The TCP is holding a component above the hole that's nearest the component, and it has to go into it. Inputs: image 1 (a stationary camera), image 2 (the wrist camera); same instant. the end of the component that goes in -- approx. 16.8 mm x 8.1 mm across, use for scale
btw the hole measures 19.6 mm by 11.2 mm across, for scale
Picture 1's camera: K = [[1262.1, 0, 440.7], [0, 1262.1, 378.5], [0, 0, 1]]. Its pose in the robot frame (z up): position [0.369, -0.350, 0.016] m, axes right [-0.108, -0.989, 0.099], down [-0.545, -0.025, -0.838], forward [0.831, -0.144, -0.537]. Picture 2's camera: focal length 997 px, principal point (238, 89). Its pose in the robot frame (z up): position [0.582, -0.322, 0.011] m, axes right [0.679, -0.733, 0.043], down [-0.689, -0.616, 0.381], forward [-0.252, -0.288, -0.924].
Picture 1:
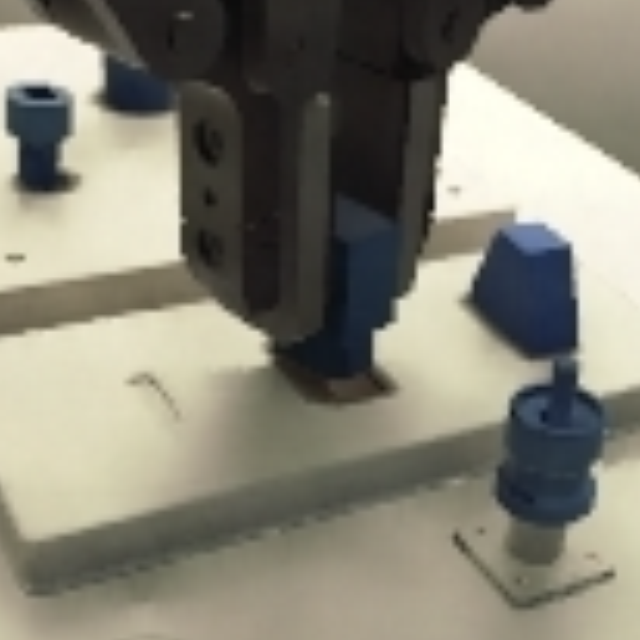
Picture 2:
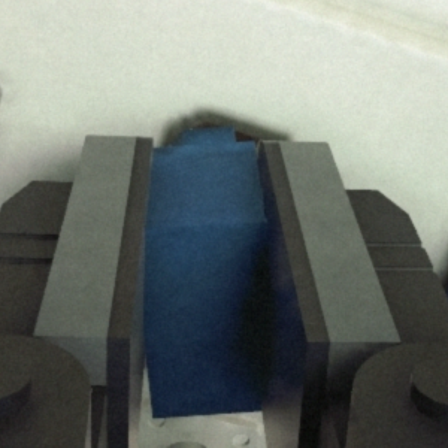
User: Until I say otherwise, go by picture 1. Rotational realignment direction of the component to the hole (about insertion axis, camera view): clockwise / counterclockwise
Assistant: clockwise

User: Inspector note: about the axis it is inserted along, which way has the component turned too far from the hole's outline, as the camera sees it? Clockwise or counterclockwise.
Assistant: counterclockwise

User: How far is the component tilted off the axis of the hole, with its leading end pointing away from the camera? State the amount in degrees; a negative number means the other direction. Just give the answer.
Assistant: -1

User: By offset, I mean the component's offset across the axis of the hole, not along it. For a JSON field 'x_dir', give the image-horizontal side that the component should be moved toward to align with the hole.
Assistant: right

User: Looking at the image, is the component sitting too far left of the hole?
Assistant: Yes

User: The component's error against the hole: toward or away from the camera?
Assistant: Away

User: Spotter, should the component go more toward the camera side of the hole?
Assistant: Yes
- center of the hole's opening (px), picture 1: (326, 364)
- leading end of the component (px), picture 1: (317, 356)
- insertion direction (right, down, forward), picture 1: [-0.10, 0.84, 0.54]
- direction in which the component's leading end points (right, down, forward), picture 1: [-0.09, 0.85, 0.53]
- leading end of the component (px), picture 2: (204, 193)
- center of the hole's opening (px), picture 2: (206, 204)
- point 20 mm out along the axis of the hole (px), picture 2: (208, 301)
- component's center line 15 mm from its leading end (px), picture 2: (205, 260)
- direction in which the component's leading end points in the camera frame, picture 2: [-0.05, -0.37, 0.93]
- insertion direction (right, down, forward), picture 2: [-0.04, -0.38, 0.92]
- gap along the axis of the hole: 1 mm
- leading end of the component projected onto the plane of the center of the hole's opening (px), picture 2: (204, 190)
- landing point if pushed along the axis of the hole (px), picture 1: (317, 360)
